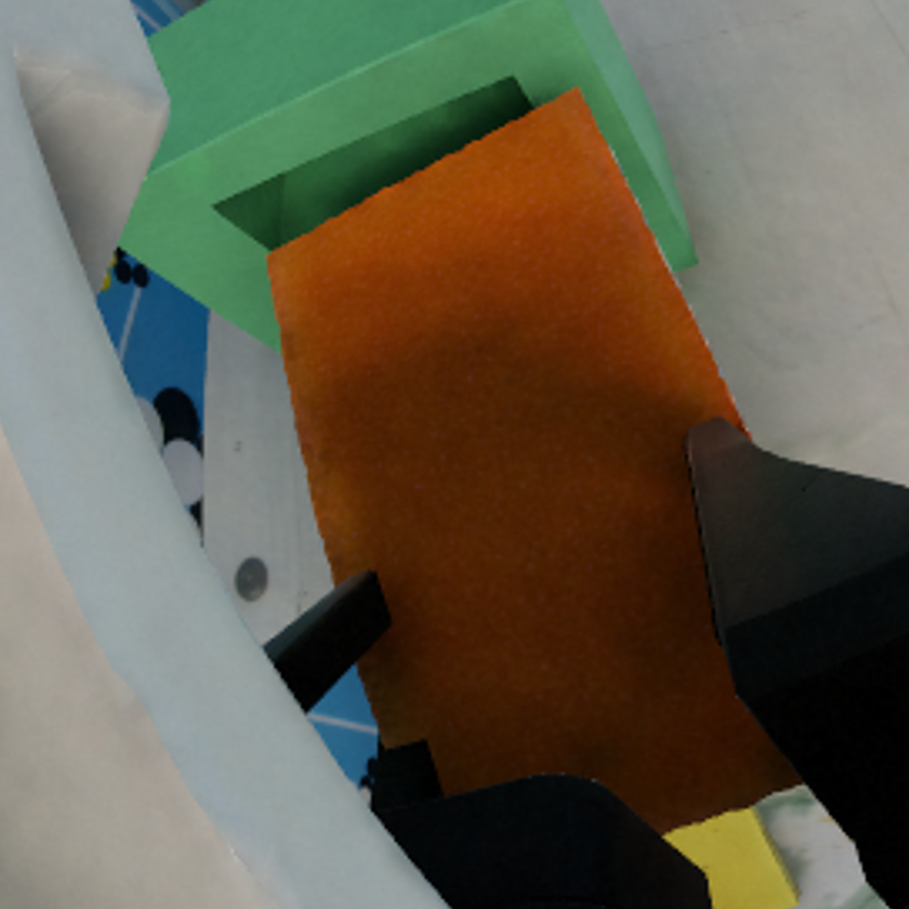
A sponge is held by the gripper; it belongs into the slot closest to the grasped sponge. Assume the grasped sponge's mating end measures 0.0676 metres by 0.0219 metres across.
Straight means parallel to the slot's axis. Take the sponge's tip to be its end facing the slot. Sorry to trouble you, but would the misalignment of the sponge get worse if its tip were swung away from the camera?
No

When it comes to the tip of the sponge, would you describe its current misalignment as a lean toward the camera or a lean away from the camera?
Toward

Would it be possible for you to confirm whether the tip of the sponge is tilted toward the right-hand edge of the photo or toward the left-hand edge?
It is tilted toward the left-hand edge.

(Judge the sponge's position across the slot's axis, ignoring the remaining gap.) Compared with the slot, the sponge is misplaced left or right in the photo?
Right

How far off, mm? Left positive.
-11 mm
